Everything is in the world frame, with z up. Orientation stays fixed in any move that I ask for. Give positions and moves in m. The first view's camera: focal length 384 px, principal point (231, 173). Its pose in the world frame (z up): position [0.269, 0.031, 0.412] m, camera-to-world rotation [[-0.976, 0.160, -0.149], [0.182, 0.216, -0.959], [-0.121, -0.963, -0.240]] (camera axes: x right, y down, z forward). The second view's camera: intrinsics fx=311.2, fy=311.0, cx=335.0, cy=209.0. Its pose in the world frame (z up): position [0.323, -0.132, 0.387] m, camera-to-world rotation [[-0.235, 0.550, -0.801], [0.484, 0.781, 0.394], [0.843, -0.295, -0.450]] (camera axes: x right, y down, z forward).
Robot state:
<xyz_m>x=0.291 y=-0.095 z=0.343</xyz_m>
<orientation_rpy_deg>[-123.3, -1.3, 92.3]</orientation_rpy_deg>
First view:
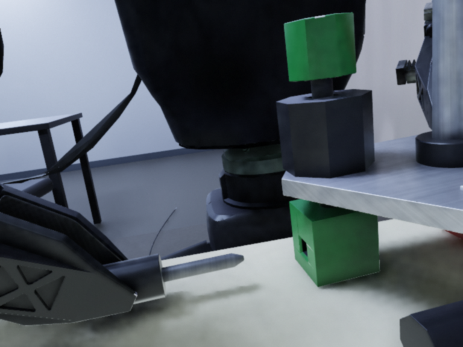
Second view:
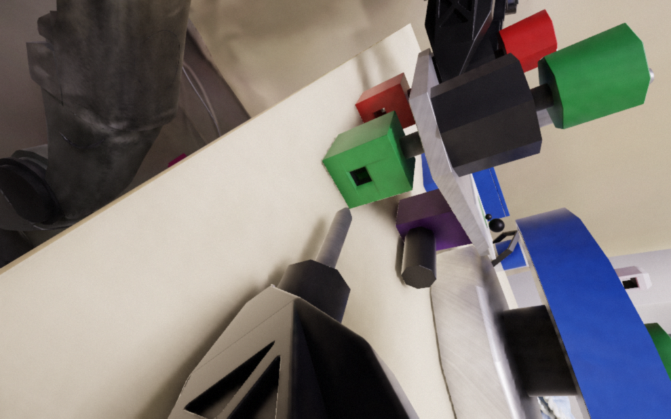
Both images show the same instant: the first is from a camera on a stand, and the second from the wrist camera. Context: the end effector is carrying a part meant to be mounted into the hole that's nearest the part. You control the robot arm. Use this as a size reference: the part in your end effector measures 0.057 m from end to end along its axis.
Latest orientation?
[-123.3, -1.3, 92.3]
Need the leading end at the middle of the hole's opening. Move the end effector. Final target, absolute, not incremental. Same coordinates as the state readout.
x=0.269 y=-0.094 z=0.343
